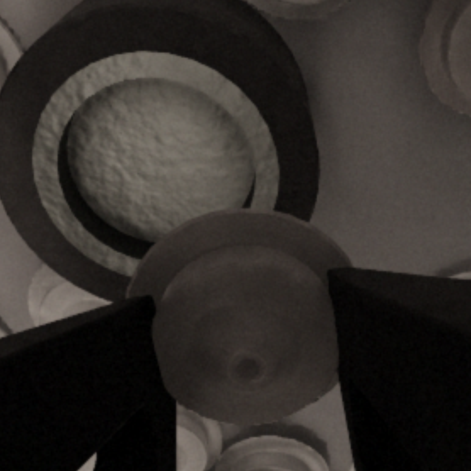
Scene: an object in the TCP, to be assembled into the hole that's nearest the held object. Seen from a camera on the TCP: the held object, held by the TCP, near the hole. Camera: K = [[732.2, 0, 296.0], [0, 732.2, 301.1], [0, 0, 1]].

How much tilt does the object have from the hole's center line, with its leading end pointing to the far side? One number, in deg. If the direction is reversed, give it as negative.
5

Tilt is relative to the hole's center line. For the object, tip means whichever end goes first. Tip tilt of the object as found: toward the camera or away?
As found, the tip is tilted 5° away from the camera.

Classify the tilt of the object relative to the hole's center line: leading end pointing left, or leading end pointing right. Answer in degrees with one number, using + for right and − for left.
-1

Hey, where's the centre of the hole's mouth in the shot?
(157, 176)

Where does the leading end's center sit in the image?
(246, 317)

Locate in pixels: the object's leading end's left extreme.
(125, 299)

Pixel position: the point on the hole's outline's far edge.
(147, 261)

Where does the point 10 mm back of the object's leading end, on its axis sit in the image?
(247, 361)

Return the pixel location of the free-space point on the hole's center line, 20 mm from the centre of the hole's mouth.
(140, 233)

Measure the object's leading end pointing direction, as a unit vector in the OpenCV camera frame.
[-0.07, -0.45, 0.89]

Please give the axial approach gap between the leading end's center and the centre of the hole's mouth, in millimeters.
37

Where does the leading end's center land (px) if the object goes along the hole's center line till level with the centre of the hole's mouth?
(249, 192)

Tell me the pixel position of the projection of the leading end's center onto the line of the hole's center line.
(120, 298)
